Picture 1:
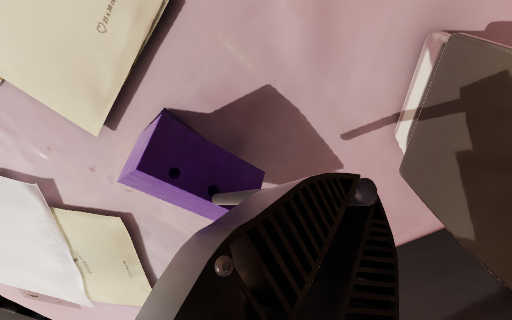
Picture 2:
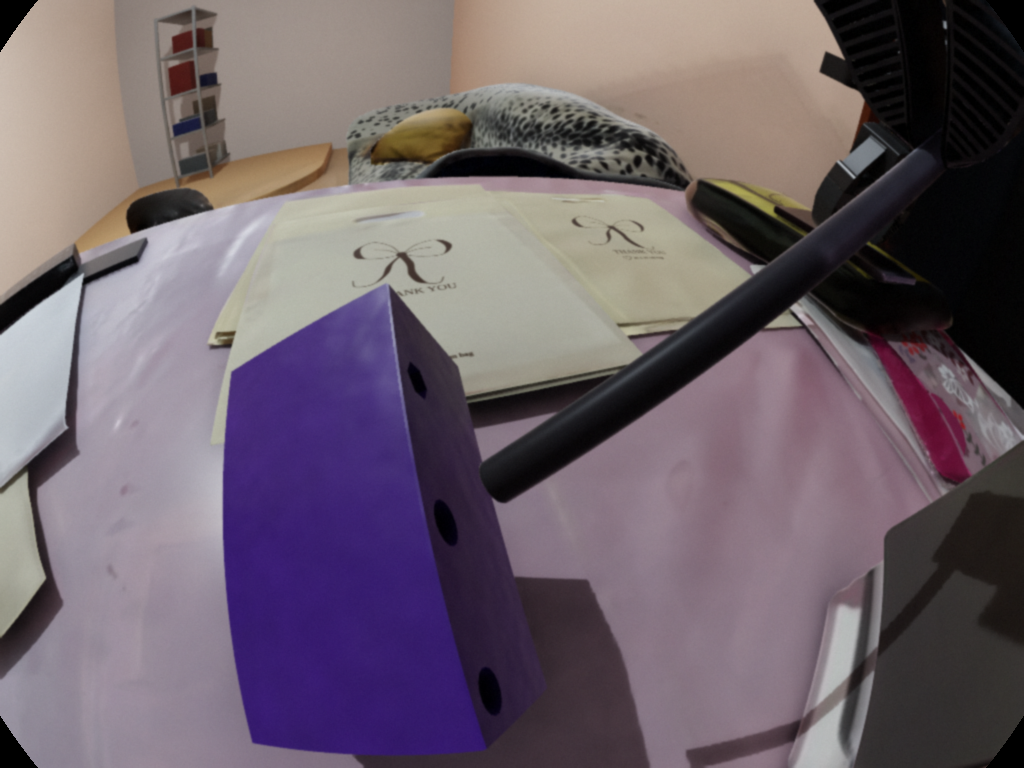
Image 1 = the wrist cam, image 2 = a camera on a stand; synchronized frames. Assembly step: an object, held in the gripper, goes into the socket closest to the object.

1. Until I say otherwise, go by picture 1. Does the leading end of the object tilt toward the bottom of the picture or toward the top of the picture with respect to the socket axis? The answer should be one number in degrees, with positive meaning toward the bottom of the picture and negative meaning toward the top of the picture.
-2
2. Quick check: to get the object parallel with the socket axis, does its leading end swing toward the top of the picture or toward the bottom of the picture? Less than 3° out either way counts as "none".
none
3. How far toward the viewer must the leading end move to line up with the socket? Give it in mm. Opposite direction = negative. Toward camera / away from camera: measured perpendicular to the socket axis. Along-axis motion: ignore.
-5.8
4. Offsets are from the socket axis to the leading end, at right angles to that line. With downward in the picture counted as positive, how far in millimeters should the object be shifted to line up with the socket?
-6.4 mm
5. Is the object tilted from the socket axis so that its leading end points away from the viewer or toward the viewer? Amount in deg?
Away, 12°
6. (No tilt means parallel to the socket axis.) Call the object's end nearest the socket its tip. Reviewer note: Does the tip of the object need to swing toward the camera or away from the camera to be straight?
The tip needs to swing 12° toward the camera.
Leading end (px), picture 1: x=216, y=199
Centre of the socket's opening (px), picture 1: x=213, y=191
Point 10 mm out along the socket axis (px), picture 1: x=220, y=189
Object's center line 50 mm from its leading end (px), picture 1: x=243, y=197
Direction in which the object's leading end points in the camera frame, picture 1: [-0.42, 0.14, 0.90]
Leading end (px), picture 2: x=490, y=485
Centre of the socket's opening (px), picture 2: x=446, y=522
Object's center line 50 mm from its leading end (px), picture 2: x=742, y=313
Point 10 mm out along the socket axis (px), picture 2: x=494, y=507
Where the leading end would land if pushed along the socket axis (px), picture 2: x=423, y=508
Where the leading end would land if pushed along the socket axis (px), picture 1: x=208, y=200
